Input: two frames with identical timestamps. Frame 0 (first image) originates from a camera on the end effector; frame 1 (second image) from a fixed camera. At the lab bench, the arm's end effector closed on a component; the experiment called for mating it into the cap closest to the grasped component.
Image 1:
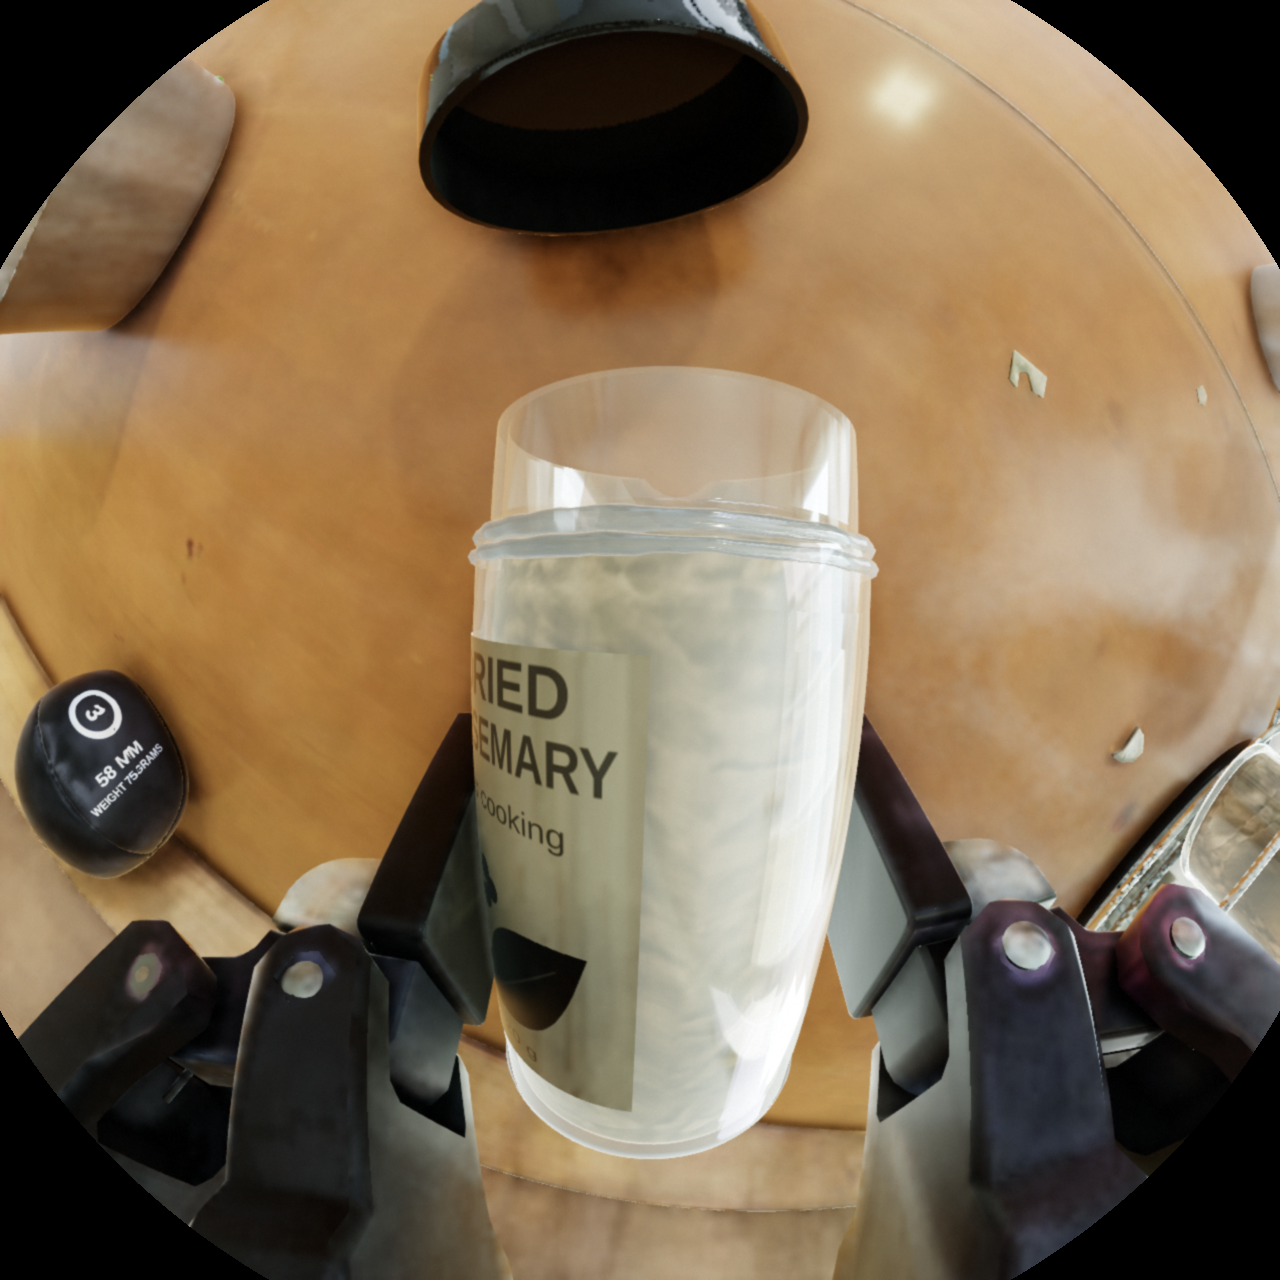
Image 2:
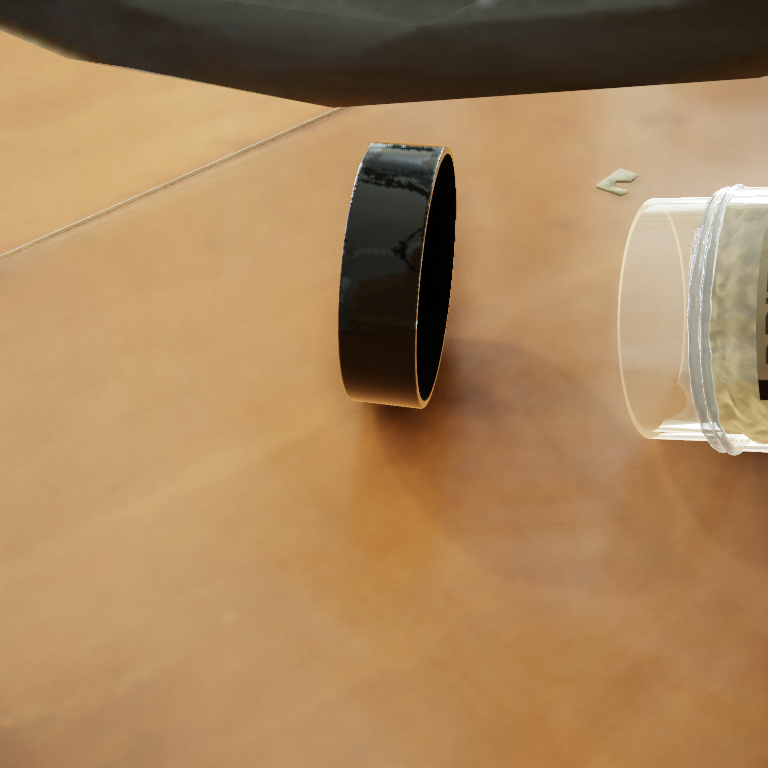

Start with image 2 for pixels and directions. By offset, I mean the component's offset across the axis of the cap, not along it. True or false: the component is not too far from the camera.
False
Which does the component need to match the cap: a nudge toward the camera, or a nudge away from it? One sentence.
It needs a nudge toward the camera.
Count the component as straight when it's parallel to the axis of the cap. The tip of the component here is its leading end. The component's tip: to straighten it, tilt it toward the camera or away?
Toward, by 16.9°.
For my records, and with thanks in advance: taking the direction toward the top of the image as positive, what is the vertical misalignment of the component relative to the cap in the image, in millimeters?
-3.3 mm
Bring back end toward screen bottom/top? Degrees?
Toward screen bottom, 5.1°
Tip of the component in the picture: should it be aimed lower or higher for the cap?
higher
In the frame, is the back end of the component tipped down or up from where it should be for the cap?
up
